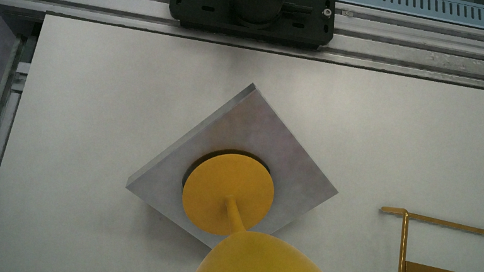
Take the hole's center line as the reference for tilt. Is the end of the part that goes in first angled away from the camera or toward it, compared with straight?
away
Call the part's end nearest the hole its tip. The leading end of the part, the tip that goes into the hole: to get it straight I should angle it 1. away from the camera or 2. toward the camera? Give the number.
2
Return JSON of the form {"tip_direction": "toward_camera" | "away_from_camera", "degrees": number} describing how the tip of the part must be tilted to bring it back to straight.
{"tip_direction": "toward_camera", "degrees": 11.0}
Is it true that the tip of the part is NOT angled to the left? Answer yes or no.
no
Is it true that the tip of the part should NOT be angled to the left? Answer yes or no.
yes
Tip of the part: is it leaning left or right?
Left.
